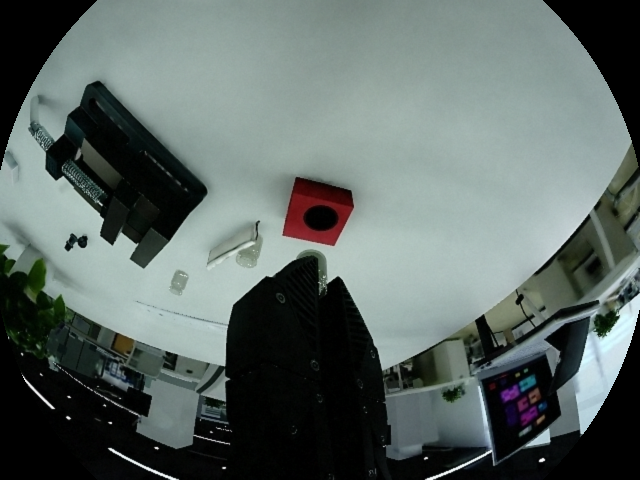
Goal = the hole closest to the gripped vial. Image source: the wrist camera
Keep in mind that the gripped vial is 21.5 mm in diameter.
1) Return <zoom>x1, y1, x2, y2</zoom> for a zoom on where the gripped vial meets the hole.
<zoom>260, 180, 360, 280</zoom>
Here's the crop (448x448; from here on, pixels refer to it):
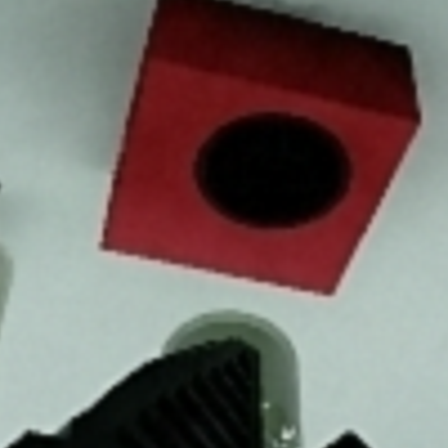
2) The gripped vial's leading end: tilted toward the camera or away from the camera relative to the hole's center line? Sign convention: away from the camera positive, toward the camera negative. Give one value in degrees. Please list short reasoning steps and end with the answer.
If it were straight, the gripped vial would be seen about 53° from end-on
It's seen about 39° from end-on
Its tail end leans 53 - 39 = 14° toward the camera, so its leading end points away from the camera
Answer: 14
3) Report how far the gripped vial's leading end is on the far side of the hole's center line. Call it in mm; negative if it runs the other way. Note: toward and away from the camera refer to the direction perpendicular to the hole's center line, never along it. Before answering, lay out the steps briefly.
Leading end at (229, 364), hole at (272, 174)
Gap along the axis ≈ 28.9 mm
Pushed straight in, it lands at (236, 231)
Its miss has a component of 59.1 px away from the camera
Scale that way ≈ 4.29 px/mm
Offset = 59.1 / 4.29 = 13.8 mm
Answer: 13.8
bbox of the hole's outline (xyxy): [204, 120, 341, 222]
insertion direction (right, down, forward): [0.02, -0.73, 0.68]
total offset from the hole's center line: 15.0 mm
